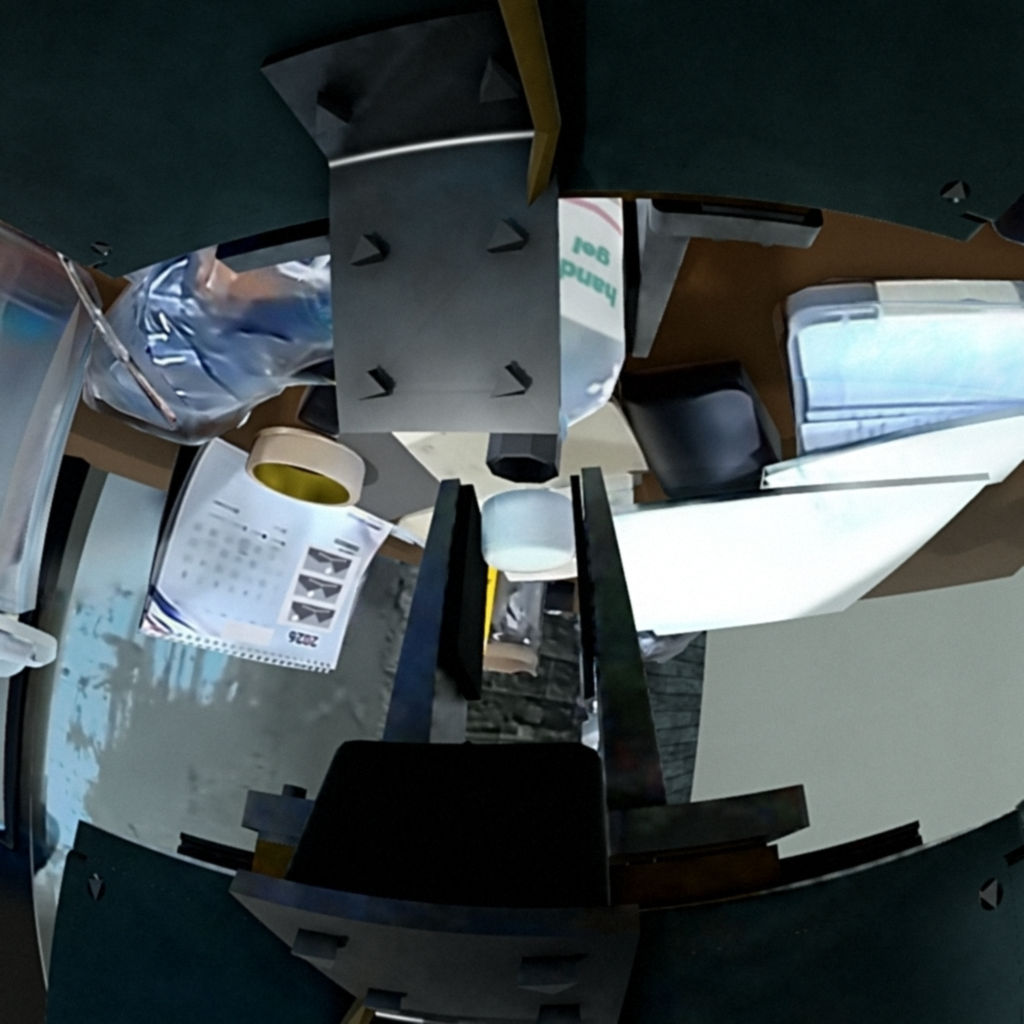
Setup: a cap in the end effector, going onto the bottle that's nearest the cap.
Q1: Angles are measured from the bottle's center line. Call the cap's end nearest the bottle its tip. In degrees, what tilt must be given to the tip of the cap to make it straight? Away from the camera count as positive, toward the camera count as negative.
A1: -4.6°

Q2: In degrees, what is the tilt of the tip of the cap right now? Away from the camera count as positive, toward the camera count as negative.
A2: +4.6°

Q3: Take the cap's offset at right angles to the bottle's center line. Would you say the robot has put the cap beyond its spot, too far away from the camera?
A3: Yes

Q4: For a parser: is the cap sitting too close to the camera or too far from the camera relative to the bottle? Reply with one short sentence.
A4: It is too far from the camera.

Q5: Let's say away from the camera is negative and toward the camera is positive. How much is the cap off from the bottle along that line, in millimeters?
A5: -7.0 mm

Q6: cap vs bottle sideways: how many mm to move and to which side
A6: 2.1 mm, left

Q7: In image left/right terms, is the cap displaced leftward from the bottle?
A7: No

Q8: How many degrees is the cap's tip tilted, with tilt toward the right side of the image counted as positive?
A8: -6.9°
